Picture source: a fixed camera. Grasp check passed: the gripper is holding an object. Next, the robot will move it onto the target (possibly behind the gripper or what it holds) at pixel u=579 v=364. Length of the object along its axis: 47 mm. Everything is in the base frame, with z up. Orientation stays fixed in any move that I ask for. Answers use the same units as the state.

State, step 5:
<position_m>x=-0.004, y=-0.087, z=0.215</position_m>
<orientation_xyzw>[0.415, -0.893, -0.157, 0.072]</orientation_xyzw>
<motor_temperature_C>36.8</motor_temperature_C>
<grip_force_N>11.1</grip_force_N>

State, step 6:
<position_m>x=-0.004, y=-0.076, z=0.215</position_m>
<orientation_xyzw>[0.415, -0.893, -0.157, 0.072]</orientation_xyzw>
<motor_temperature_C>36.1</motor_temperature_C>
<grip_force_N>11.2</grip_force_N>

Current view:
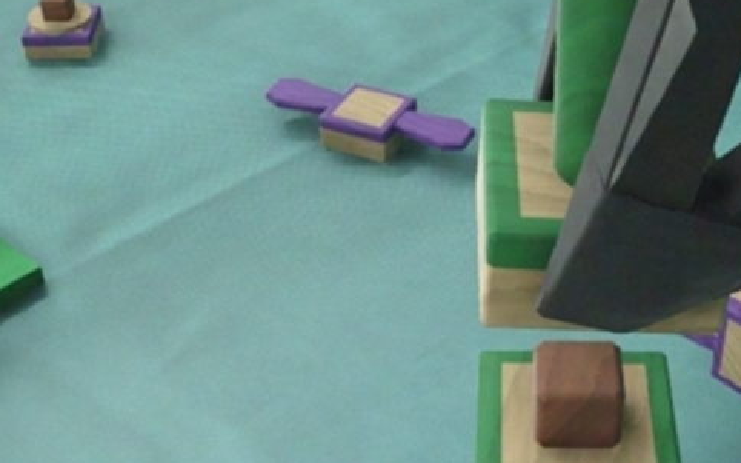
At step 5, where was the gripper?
x=-0.004, y=-0.087, z=0.215

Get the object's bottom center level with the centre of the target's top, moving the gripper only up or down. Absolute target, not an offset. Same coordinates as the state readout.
x=-0.004, y=-0.076, z=0.191

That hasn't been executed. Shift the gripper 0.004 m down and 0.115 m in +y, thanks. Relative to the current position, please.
x=0.000, y=0.115, z=-0.004
